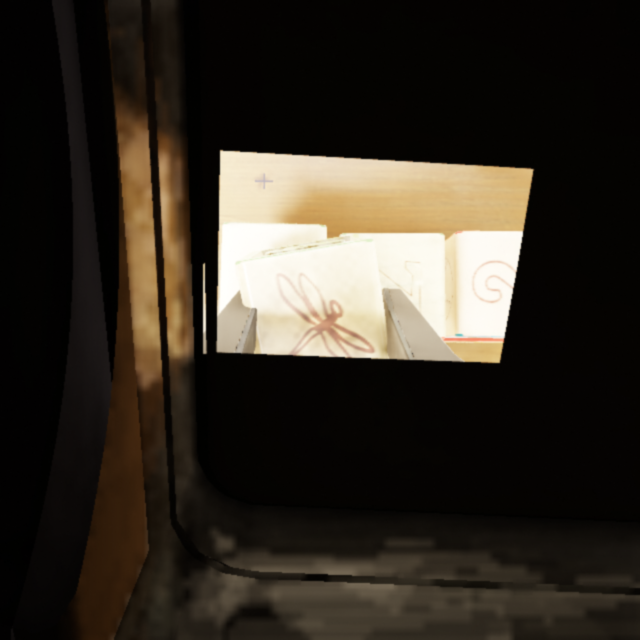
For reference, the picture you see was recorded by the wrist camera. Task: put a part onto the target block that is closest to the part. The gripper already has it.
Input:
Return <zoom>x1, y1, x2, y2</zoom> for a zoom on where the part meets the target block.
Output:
<zoom>160, 150, 520, 510</zoom>
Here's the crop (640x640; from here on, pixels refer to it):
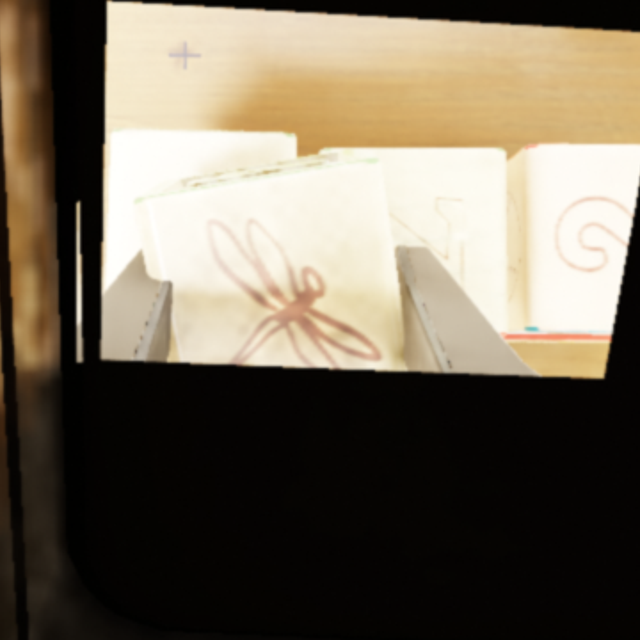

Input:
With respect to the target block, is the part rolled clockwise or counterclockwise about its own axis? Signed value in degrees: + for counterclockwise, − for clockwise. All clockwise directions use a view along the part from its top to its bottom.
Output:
11

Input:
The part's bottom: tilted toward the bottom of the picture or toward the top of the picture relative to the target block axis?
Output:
up

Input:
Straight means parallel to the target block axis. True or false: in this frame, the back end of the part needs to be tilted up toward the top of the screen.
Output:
True

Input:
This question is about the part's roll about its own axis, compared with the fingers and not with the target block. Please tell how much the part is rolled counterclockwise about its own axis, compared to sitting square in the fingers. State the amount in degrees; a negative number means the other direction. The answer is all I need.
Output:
12

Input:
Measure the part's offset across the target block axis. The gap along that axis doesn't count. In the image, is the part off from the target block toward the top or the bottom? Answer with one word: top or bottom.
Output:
bottom

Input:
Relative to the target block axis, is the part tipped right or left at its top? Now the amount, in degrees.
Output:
0°

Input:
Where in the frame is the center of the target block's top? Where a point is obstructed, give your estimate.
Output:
[200, 223]

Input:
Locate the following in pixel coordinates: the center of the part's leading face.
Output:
[276, 262]

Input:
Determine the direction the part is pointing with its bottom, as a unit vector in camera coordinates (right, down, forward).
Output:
[-0.01, -0.20, 0.98]

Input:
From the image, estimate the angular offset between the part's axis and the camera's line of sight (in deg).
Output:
9°

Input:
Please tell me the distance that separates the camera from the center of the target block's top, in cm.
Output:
14.7 cm

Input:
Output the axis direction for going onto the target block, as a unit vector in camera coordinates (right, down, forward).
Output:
[-0.01, 0.05, 1.00]

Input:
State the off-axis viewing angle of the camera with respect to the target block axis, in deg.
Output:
9°

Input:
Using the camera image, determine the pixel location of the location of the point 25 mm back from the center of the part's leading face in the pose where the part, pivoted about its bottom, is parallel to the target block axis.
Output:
[276, 245]

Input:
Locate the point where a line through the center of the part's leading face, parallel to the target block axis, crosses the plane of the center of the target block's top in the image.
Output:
[276, 265]
